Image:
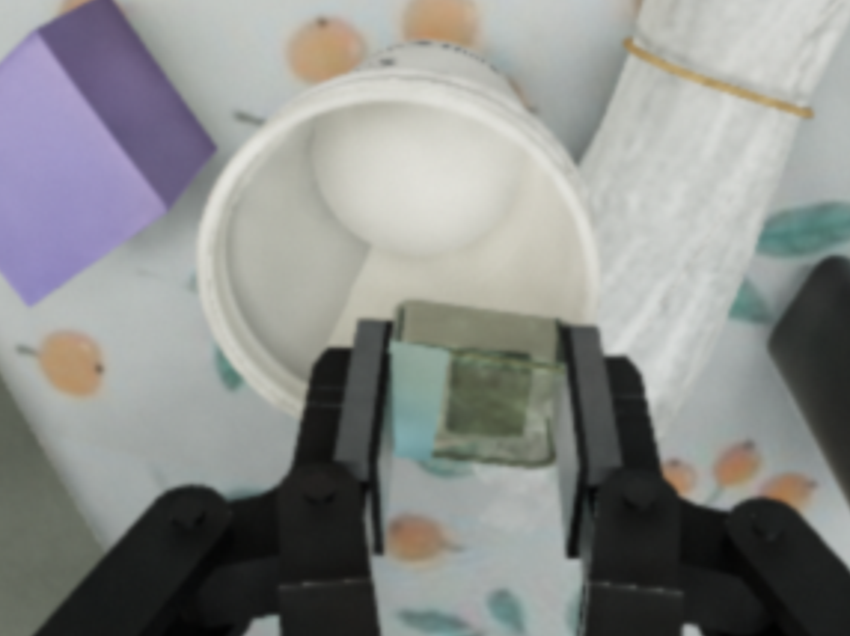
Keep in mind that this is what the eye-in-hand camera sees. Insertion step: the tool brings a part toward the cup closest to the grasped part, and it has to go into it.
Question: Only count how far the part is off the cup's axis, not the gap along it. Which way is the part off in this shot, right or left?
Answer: It's off to the right.
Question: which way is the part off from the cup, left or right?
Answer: right
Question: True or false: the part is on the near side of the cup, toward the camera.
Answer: False
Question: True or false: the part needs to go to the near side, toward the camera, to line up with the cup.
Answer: True
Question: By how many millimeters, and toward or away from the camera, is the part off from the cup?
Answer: 12.1 mm away from the camera.
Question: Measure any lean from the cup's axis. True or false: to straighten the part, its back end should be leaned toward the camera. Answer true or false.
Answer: true
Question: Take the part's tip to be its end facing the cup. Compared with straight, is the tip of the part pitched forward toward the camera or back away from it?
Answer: The tip is pitched forward toward the camera.
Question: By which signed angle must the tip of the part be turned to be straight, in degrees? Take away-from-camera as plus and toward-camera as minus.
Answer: +10°
